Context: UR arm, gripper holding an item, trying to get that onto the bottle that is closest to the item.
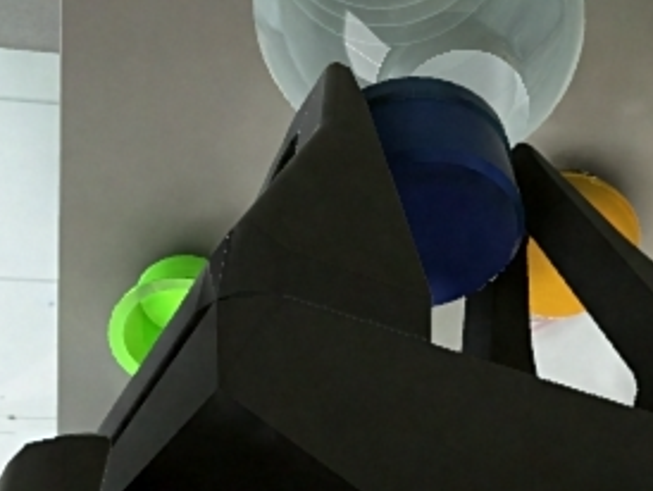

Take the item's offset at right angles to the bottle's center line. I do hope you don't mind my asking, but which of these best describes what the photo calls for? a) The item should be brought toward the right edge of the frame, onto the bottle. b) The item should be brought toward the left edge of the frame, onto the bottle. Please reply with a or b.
a
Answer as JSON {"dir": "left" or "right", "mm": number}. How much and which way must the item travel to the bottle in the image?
{"dir": "right", "mm": 11.9}
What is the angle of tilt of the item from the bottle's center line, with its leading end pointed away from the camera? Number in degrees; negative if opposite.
-10.6
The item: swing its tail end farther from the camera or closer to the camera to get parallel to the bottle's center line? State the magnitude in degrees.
10.6° closer
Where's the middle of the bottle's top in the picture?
(462, 113)
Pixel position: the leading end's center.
(409, 162)
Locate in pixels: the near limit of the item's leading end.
(380, 81)
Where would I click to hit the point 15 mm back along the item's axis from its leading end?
(419, 218)
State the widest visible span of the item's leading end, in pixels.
203
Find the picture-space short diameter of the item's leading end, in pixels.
161
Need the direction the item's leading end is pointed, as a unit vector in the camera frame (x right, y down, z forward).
[-0.14, -0.56, 0.82]
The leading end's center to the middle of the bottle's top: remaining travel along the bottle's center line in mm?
16.6 mm
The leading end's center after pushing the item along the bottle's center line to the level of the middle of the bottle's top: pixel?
(400, 125)
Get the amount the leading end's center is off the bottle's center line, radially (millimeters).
12.0
